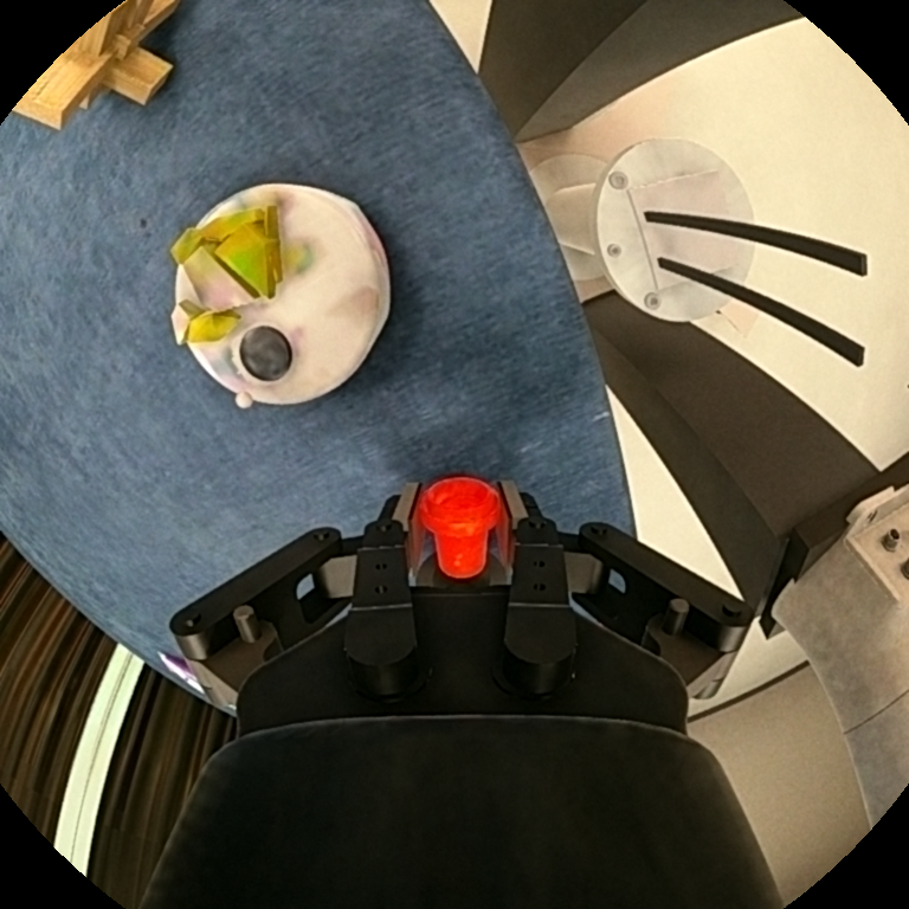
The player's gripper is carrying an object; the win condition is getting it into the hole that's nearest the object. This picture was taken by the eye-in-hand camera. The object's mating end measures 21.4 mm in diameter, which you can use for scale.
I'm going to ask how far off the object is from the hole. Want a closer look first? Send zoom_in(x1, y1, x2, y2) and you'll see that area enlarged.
zoom_in(370, 440, 570, 640)
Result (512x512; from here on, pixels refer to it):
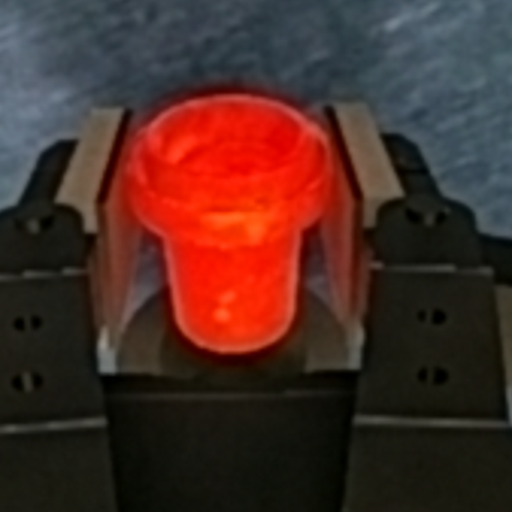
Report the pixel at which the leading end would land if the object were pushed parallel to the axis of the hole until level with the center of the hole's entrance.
(236, 352)
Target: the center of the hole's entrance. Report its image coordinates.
(232, 354)
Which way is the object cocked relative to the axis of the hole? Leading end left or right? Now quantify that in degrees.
0°
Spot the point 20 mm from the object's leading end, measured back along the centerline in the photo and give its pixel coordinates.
(231, 220)
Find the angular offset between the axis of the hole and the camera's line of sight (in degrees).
36
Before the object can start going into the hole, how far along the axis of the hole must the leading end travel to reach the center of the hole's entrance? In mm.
9 mm
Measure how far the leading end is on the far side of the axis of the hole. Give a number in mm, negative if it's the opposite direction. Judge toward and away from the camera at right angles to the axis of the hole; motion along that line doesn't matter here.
0
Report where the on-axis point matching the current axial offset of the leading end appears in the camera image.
(231, 320)
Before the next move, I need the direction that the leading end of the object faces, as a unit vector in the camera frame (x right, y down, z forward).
[0.04, 0.91, 0.41]
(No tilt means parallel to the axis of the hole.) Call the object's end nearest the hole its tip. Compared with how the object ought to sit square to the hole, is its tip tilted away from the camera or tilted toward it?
Toward it
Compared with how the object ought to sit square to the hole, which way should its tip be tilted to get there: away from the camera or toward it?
Away from the camera
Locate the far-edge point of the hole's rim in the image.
(230, 297)
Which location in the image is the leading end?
(234, 318)
